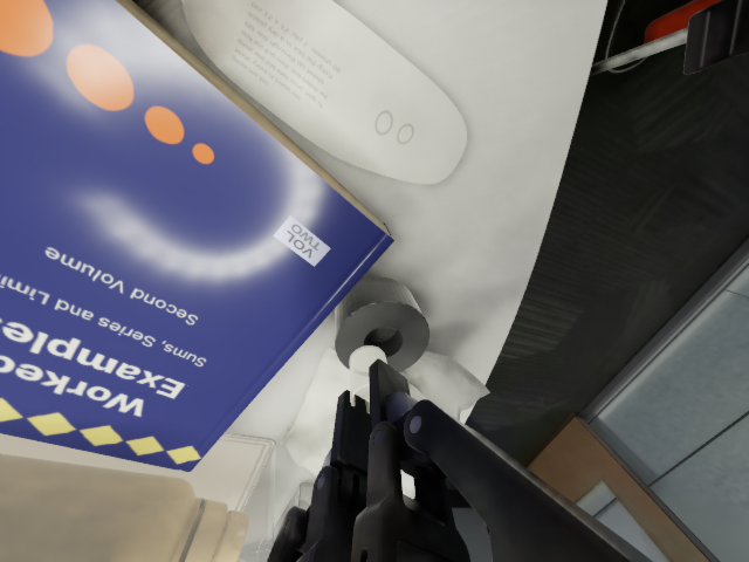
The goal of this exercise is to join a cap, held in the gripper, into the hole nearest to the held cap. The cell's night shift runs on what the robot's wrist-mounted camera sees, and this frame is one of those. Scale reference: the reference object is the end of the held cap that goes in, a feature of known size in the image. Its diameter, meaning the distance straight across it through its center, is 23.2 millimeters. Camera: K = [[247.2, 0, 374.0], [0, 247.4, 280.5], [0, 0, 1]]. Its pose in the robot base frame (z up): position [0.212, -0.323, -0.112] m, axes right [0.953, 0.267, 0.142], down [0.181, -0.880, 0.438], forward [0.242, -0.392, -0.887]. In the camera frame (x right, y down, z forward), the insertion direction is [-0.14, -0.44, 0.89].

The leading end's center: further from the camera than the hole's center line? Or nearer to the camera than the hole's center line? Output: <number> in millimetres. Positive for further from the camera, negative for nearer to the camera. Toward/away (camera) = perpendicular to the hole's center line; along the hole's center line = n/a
-4.9

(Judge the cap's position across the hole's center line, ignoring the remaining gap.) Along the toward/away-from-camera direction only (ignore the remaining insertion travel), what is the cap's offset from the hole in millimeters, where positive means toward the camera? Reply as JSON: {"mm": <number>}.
{"mm": 4.9}

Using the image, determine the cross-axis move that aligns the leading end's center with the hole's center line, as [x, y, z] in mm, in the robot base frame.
[13.4, 0.9, 0.0]

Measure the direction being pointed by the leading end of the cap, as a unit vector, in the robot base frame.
[0.02, 0.02, -1.00]

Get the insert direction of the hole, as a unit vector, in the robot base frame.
[0.00, 0.00, -1.00]
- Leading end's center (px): [367, 358]
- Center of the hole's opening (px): [383, 342]
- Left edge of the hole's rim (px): [363, 347]
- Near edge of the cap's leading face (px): [364, 345]
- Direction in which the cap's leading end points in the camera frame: [-0.12, -0.45, 0.89]
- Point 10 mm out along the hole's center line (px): [386, 352]
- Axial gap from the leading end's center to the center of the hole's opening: 16.5 mm
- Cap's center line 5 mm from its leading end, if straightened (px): [368, 364]
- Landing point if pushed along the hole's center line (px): [364, 341]
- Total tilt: 1 degree
